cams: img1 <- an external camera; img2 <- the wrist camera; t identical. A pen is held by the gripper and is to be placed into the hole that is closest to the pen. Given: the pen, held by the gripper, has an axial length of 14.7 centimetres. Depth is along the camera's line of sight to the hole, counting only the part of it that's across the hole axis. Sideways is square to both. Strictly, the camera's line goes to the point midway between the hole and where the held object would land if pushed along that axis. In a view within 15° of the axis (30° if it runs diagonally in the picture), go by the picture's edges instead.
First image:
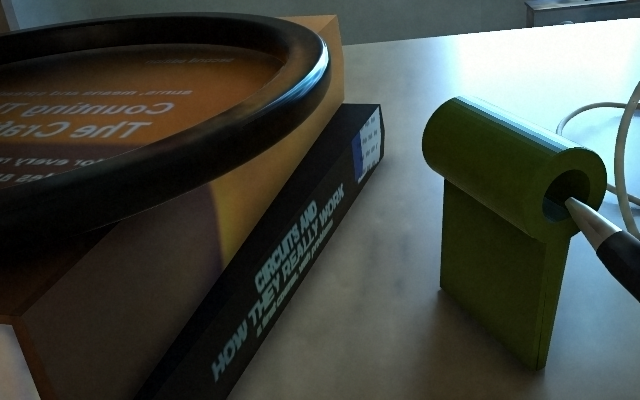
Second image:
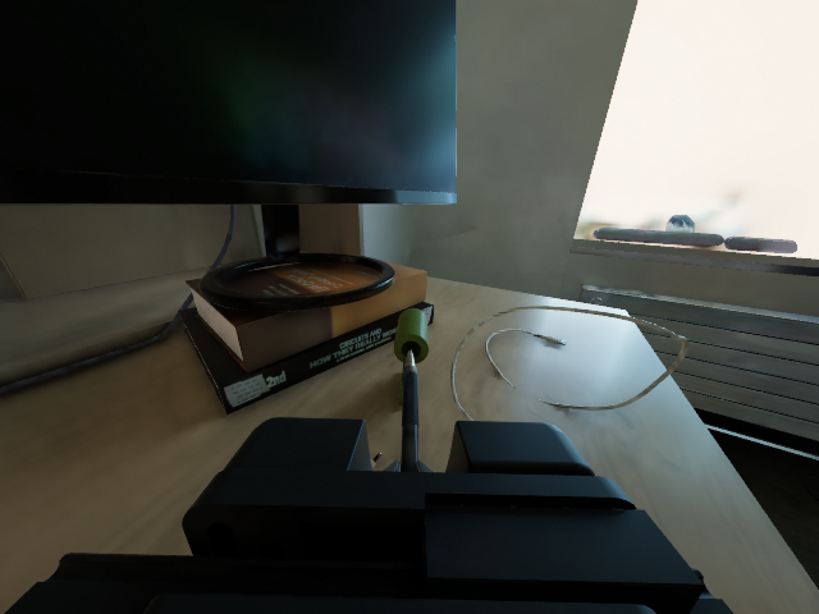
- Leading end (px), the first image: (568, 200)
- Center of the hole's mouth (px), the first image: (566, 197)
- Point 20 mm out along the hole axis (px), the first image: (623, 229)
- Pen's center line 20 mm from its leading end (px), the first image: (622, 255)
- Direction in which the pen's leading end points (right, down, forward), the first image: [-0.42, -0.66, 0.62]
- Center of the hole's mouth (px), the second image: (411, 349)
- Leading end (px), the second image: (410, 351)
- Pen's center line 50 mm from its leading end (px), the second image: (409, 414)
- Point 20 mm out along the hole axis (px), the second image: (410, 364)
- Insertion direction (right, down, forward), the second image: [0.04, -0.38, 0.92]
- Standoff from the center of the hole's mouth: 2 mm
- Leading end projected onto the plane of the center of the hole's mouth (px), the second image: (410, 349)
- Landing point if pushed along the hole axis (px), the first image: (564, 198)
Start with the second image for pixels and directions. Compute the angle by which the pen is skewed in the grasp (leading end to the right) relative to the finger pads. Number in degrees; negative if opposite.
0.0
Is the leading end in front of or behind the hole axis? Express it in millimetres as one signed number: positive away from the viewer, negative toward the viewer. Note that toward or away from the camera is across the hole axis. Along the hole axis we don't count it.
0
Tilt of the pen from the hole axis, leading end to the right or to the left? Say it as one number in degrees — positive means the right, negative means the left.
-2.0
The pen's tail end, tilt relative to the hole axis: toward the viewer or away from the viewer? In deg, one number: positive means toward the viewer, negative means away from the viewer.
-20.2
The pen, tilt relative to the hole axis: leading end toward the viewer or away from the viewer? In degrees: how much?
Toward, 20.2°
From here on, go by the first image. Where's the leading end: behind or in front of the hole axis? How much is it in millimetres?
0 mm
